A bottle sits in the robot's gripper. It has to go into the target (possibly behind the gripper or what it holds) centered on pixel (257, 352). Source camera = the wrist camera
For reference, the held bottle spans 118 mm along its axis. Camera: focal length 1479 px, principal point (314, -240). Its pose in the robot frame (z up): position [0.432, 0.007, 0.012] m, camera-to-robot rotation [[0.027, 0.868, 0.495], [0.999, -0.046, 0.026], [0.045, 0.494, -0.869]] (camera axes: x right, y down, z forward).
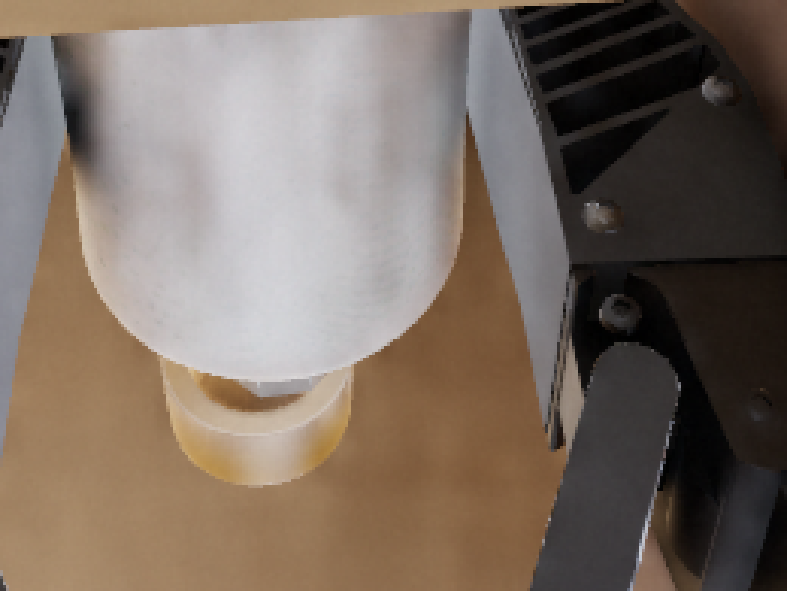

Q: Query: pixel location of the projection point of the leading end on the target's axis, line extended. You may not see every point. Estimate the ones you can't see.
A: (256, 345)
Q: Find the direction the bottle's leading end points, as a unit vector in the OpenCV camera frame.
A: [0.02, 0.87, 0.50]
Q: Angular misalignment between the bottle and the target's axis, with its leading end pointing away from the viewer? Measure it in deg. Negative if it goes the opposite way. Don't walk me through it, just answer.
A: 0
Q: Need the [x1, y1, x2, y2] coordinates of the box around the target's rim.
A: [188, 296, 326, 412]
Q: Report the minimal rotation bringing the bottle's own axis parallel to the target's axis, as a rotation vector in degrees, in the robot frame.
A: [0, 0, 0]
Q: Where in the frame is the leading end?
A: (279, 343)
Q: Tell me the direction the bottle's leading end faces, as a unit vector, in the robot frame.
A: [1.00, 0.00, 0.00]
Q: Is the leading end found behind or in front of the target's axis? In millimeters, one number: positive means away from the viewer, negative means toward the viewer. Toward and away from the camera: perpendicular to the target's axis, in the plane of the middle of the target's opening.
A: +0.2
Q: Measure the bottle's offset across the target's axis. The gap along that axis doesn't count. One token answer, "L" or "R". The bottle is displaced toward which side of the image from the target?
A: R
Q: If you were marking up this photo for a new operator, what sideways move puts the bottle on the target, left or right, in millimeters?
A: Left, 3.2 mm
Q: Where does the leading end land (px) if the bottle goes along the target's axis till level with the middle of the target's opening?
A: (279, 349)
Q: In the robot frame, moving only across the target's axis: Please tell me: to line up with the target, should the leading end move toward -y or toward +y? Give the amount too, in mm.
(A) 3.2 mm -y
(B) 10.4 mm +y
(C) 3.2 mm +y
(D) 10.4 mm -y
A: A
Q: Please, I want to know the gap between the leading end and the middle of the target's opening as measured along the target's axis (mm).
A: 1.4
